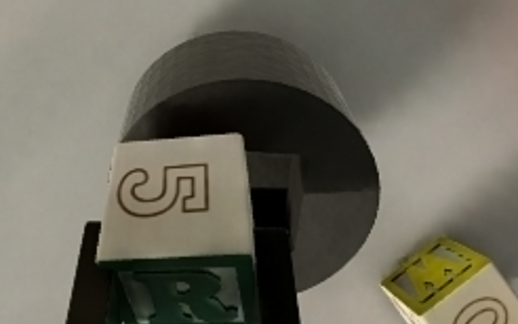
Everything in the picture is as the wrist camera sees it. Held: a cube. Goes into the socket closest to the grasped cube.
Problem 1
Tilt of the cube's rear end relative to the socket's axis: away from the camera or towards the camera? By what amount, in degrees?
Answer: 15 degrees away
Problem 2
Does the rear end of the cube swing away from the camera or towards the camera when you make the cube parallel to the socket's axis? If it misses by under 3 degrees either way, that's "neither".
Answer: Towards
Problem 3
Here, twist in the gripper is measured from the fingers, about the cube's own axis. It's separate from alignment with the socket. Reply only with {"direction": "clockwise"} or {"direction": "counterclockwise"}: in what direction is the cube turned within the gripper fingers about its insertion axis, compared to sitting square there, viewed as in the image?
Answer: {"direction": "counterclockwise"}
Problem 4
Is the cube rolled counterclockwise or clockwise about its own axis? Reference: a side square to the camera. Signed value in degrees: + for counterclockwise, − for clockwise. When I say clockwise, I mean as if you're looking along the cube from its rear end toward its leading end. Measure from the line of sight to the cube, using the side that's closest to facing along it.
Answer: 10
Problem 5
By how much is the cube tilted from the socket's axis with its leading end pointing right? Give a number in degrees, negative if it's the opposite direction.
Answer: 1
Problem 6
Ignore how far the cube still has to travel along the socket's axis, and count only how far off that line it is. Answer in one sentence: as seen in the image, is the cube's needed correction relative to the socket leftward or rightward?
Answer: Its needed correction is rightward.
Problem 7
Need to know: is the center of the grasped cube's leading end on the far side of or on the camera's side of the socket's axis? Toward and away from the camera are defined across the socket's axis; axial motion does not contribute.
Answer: Camera's side
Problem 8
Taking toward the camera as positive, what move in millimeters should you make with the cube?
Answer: -13 mm
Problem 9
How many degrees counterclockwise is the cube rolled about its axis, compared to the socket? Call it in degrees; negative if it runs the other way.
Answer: 11
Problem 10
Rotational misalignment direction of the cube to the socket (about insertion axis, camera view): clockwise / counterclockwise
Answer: counterclockwise
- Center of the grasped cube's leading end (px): (186, 178)
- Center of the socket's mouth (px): (240, 202)
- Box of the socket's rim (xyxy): [178, 147, 309, 253]
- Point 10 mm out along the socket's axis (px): (243, 227)
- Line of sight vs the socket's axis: 38 degrees
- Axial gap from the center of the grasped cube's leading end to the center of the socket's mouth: 7 mm
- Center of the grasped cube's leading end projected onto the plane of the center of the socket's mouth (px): (186, 162)
